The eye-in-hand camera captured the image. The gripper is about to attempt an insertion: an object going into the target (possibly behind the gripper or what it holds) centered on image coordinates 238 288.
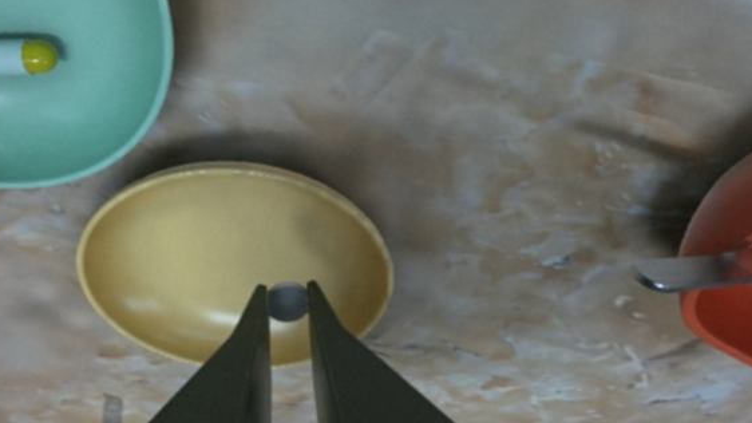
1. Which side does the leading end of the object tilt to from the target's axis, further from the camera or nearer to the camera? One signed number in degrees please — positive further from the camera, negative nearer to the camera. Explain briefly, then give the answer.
Leading end at (287,296)
10 mm back along its center line: (288,321)
If it were straight, that would be at (285,326)
The difference has a component of 4.9 px nearer to the camera
At about 2.19 px/mm, that's 4.9 / 2.19 = 2.2 mm
Its tail end leans asin(2.2 / 10) = 13° that way, so its leading end points further from the camera
So: 13

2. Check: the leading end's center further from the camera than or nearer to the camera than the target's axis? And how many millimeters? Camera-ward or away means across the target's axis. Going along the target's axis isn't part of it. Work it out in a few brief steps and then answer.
Leading end at (287,296), target at (238,288)
Gap along the axis ≈ 12.9 mm
Pushed straight in, it lands at (289,262)
Its miss has a component of 30.5 px nearer to the camera
Scale that way ≈ 2.08 px/mm
Offset = 30.5 / 2.08 = 14.7 mm
So: 14.7 mm nearer
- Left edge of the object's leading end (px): (264,295)
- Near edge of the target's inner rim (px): (244,175)
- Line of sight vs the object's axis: 40 deg
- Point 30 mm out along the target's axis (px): (226,375)
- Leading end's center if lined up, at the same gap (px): (233,323)
